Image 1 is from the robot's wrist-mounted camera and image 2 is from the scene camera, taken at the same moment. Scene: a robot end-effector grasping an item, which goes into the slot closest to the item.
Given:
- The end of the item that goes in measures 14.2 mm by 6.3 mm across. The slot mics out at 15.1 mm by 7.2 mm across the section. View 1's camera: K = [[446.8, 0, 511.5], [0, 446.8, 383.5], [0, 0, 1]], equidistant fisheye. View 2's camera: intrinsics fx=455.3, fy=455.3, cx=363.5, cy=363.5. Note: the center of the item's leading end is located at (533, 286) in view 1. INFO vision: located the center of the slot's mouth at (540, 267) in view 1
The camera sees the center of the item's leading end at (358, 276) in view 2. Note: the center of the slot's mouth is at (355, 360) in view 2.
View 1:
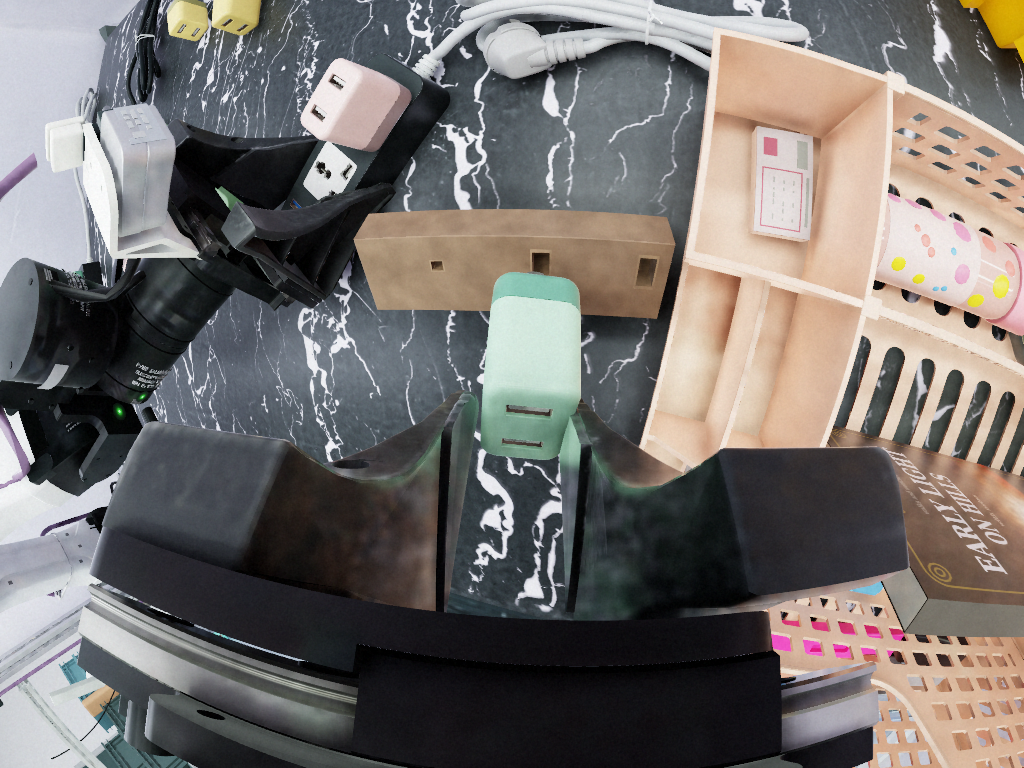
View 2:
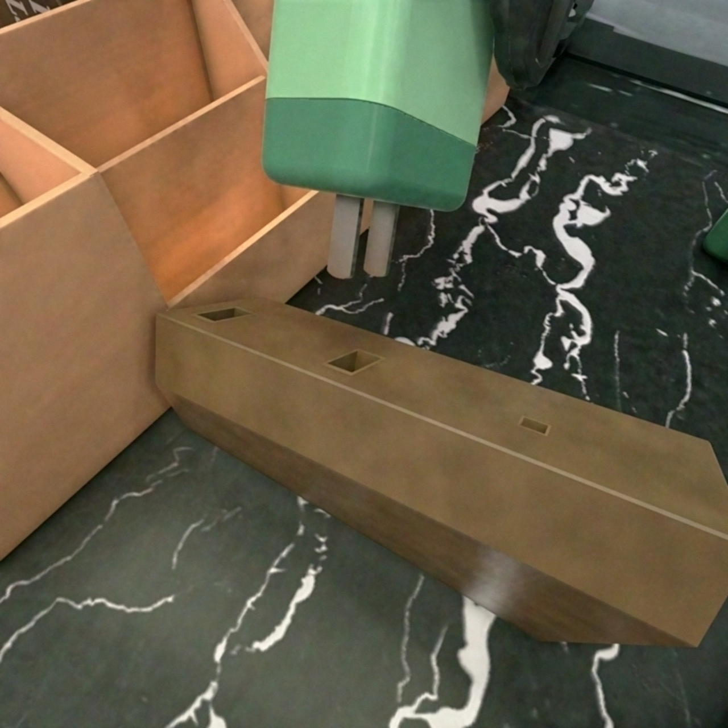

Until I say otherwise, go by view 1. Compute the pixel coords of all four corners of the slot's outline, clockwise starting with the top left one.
(531, 252), (549, 253), (549, 281), (532, 280)
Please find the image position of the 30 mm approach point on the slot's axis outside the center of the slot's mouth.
(536, 317)
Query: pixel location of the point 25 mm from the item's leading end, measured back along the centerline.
(530, 335)
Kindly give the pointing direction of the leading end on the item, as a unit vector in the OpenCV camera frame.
[0.07, -0.80, 0.59]
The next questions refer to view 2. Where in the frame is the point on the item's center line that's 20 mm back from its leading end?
(372, 178)
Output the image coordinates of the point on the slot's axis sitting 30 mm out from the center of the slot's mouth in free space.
(376, 239)
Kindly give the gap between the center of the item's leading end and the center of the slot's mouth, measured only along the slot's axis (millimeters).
22
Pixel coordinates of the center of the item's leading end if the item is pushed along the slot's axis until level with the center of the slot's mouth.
(342, 371)
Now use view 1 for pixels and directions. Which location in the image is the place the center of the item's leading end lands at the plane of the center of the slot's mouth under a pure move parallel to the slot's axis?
(536, 250)
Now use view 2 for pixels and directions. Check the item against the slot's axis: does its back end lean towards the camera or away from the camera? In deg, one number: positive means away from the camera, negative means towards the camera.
0.9
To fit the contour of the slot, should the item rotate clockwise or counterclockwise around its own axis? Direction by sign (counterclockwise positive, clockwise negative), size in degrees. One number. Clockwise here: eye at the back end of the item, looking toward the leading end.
7.6
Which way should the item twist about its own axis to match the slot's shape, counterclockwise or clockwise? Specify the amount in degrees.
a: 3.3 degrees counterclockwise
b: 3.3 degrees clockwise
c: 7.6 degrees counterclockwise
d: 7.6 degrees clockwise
c
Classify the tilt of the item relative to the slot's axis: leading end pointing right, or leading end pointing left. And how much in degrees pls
1.2 degrees right
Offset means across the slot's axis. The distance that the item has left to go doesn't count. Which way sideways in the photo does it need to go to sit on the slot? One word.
right
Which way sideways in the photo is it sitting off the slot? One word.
left
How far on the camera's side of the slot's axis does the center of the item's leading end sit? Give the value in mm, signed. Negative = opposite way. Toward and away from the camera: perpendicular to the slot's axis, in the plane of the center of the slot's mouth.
8
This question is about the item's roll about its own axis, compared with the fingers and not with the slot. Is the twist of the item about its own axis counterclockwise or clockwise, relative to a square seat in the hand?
Clockwise
